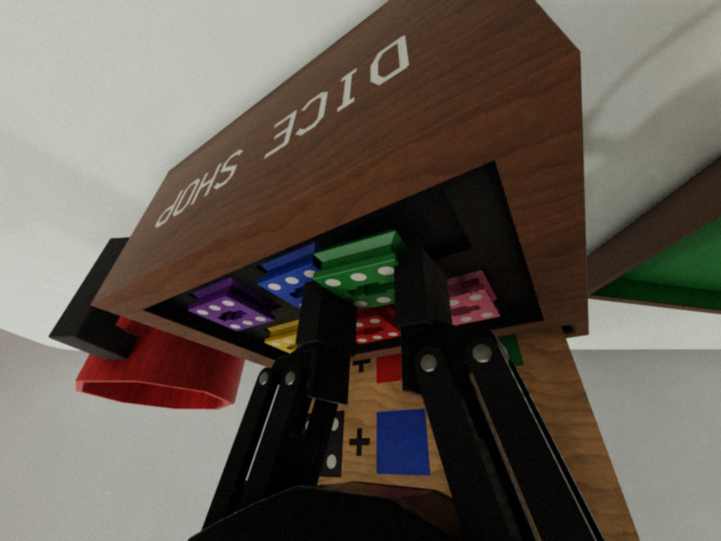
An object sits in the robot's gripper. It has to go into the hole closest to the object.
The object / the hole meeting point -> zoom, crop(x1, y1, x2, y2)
crop(160, 10, 540, 390)
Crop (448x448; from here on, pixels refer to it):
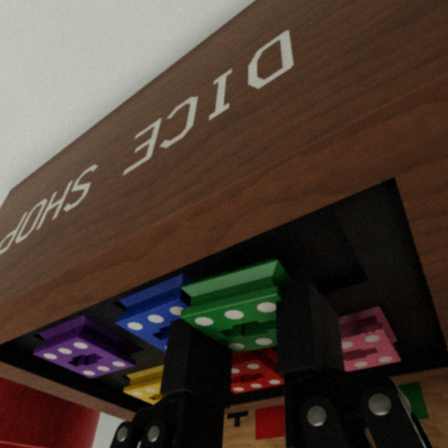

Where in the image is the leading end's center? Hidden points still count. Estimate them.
(250, 291)

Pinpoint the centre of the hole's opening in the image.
(300, 268)

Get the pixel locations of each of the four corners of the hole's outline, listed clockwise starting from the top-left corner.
(225, 255), (333, 210), (369, 280), (276, 309)

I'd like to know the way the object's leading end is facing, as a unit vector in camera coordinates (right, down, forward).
[0.04, -0.87, 0.49]

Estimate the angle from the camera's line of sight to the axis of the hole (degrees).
50°

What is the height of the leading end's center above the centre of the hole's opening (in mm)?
5 mm

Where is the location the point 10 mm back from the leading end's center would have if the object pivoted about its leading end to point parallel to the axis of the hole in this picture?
(250, 324)

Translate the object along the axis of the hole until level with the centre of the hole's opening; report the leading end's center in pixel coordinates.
(250, 277)

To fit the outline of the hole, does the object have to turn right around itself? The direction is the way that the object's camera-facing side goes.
No

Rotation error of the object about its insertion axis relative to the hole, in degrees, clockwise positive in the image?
+4

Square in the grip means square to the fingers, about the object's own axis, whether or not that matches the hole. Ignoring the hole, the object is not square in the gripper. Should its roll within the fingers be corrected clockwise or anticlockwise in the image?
Anticlockwise

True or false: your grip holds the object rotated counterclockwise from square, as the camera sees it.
False

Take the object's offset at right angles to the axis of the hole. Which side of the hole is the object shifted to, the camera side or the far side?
The far side, 3 mm.

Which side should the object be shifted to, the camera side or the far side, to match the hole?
The camera side, 3 mm.

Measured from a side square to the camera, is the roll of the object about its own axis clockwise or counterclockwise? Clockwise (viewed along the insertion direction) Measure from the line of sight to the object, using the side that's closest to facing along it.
Counterclockwise

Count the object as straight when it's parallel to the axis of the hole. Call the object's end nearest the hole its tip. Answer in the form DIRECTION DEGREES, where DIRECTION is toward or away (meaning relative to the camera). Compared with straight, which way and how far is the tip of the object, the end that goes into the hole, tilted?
toward 4
